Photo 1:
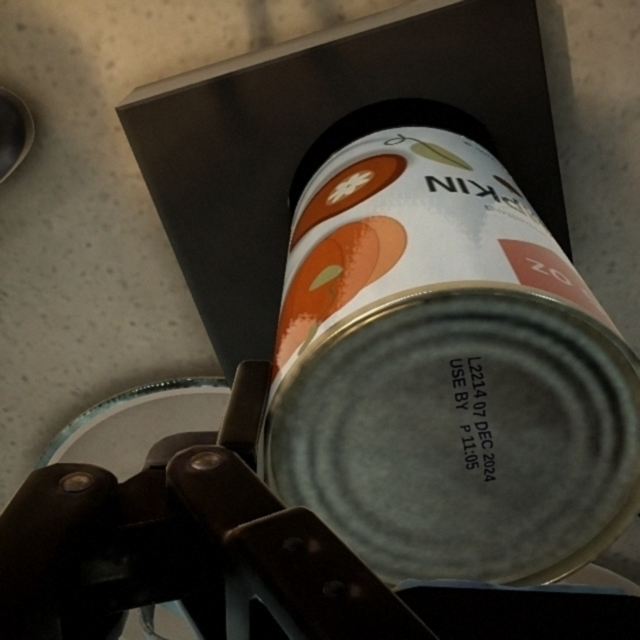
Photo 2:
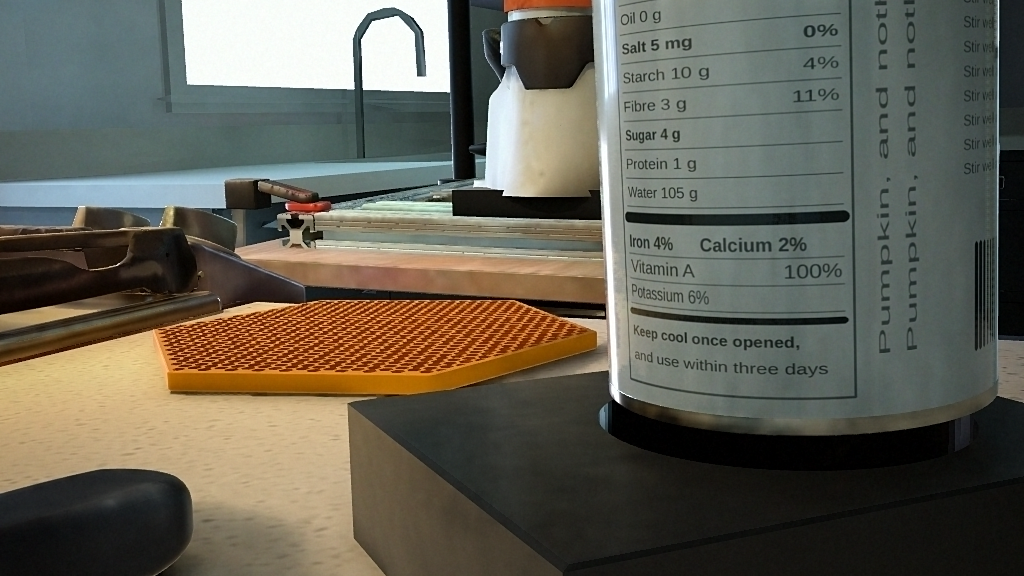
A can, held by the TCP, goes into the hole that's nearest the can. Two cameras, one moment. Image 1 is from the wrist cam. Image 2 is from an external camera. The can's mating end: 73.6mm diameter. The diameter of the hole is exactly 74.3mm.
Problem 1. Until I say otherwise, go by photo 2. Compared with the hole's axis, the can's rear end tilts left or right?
Left

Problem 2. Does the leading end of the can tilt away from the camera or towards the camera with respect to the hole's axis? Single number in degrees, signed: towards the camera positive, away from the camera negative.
-1

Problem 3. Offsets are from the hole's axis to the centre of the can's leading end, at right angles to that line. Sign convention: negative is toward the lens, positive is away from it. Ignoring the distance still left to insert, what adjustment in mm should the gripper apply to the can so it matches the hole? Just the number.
4.9
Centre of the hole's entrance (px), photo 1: (402, 216)
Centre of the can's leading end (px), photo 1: (407, 241)
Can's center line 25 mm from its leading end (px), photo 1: (414, 273)
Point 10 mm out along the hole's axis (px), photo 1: (406, 227)
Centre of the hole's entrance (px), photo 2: (781, 416)
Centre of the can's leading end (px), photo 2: (796, 385)
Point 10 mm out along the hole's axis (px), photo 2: (781, 367)
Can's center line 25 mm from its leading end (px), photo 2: (793, 259)
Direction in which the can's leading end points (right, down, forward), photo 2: [0.06, 0.99, 0.14]
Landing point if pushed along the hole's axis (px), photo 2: (795, 422)
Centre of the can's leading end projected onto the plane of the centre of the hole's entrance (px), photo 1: (404, 232)
